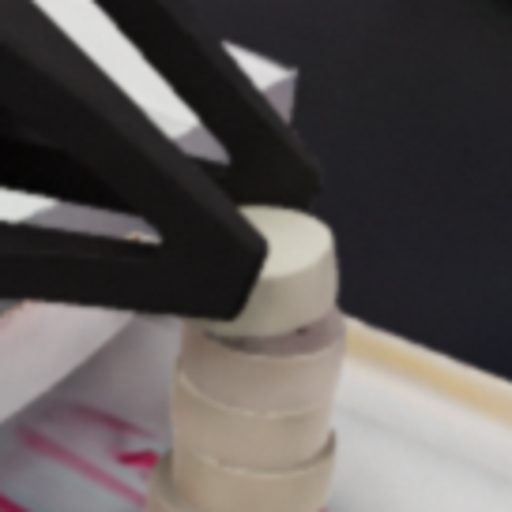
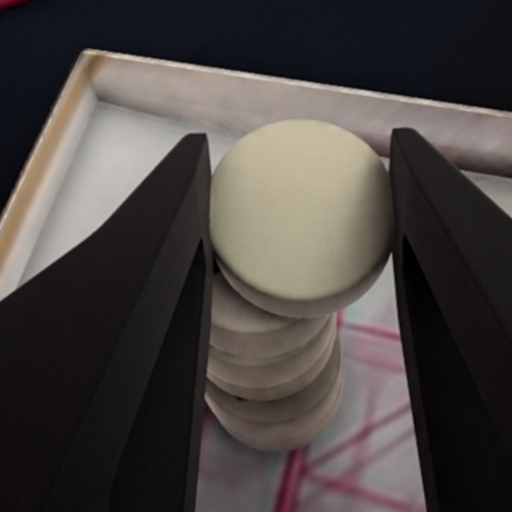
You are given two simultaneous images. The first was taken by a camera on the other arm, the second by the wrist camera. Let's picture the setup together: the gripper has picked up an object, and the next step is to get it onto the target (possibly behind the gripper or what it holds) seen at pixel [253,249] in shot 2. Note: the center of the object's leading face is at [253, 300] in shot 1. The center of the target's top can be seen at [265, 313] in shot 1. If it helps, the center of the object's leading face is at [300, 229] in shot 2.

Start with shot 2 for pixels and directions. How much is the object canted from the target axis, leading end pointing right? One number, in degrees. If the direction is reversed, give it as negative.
1
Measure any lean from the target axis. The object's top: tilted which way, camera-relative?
Toward the camera.
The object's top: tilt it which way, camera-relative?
Away from the camera.
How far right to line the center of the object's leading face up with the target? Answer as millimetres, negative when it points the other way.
-7
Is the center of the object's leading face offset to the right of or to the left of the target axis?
right
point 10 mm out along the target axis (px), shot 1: [270, 258]
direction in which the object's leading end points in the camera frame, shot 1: [0.08, 0.97, 0.22]
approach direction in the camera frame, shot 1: [-0.08, 0.96, 0.28]
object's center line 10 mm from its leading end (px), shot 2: [300, 204]
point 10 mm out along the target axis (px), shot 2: [250, 216]
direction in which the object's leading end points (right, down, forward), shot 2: [0.08, 0.48, 0.87]
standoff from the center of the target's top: 6 mm
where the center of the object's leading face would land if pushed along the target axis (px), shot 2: [301, 248]
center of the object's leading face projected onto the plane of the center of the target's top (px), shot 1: [250, 334]
